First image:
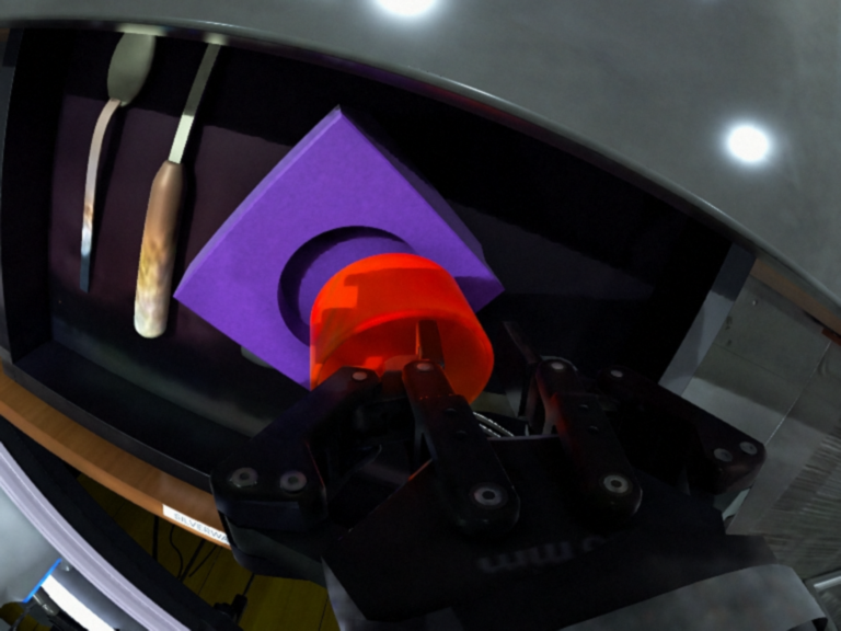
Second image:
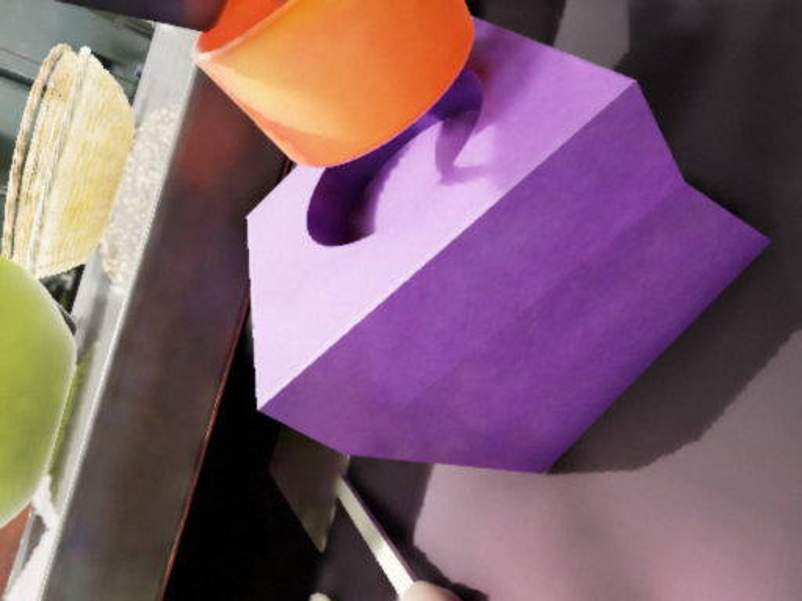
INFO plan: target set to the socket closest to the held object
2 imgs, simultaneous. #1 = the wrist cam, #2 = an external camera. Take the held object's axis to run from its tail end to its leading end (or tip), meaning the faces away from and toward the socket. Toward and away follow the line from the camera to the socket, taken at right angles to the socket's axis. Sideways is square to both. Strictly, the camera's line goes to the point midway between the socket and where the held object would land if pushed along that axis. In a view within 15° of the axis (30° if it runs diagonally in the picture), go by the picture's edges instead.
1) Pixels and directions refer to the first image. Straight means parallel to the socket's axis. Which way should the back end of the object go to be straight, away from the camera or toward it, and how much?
Toward the camera, 7 degrees.
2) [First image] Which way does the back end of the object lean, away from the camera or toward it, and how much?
Away from the camera, 7 degrees.
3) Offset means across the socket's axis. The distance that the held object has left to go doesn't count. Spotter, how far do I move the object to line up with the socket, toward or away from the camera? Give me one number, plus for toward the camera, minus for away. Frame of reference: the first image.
+3.4 mm
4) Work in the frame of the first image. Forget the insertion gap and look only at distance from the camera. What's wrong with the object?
Too far from the camera.
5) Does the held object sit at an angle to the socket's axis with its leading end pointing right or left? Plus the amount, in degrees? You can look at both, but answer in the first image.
Left, 1 degree
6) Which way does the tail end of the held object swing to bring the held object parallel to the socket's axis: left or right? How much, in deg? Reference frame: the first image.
Left, 1 degree
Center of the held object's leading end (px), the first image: (386, 314)
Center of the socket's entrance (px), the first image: (354, 297)
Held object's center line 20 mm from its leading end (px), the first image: (396, 352)
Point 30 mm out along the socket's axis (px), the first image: (360, 345)
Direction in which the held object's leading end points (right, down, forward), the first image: [-0.23, -0.65, 0.73]
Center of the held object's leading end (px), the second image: (378, 92)
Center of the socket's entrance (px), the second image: (386, 154)
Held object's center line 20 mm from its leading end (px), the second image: (331, 22)
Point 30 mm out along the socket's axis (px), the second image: (302, 65)
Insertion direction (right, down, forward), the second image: [0.63, 0.52, 0.58]
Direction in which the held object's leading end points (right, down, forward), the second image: [0.52, 0.56, 0.64]
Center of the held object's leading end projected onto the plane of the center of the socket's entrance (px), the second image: (404, 122)
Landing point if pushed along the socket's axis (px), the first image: (383, 299)
